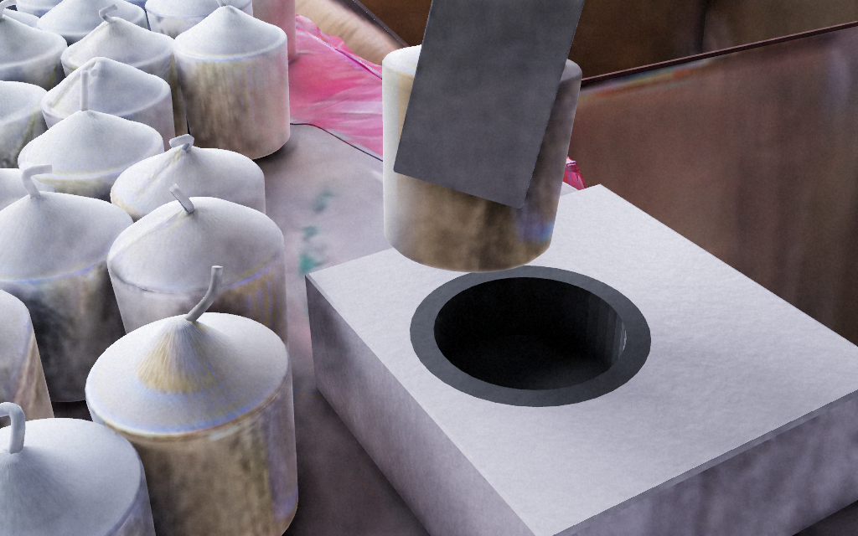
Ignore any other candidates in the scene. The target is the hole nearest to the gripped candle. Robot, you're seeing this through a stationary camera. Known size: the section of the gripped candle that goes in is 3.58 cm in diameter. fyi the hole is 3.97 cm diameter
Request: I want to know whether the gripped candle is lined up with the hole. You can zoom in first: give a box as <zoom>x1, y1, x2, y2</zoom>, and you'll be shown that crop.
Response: <zoom>220, 26, 730, 536</zoom>
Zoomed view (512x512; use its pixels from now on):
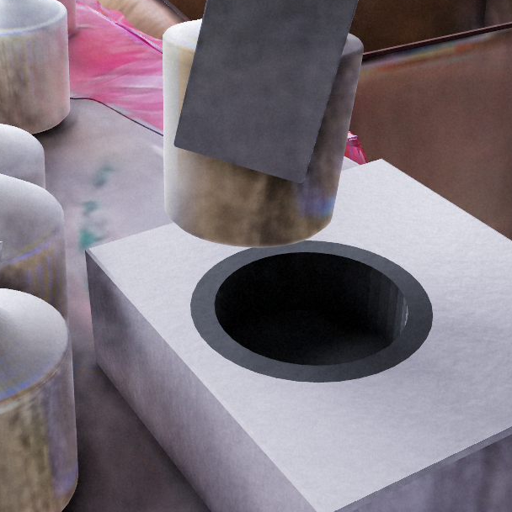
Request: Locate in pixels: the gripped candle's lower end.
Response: (247, 218)
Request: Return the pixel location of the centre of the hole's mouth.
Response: (310, 304)
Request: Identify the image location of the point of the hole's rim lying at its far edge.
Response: (309, 252)
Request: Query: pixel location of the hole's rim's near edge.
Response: (311, 365)
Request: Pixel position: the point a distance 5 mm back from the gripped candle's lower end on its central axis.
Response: (248, 195)
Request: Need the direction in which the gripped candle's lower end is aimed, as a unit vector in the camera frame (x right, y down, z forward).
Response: [-0.04, 0.92, 0.39]
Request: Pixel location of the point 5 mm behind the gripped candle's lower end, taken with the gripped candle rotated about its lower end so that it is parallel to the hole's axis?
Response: (247, 197)
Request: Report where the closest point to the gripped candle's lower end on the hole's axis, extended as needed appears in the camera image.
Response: (313, 236)
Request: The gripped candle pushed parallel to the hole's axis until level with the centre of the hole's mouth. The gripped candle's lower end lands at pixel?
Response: (247, 284)
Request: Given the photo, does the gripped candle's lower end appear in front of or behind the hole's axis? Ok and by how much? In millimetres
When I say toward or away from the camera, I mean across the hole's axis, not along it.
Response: behind, 6.6 mm
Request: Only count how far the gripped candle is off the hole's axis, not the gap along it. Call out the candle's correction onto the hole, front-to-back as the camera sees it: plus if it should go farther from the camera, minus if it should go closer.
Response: -6.6 mm
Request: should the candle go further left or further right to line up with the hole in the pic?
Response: further right
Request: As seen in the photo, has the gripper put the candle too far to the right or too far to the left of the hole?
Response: It has put it too far to the left.
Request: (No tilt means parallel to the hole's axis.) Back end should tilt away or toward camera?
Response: toward
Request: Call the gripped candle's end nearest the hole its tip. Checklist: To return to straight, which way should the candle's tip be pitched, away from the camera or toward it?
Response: The tip should be pitched 9° away from the camera.
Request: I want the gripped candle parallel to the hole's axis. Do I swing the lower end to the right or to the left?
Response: right
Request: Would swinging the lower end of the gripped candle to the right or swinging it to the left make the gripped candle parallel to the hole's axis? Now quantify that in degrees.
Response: right, 3 degrees
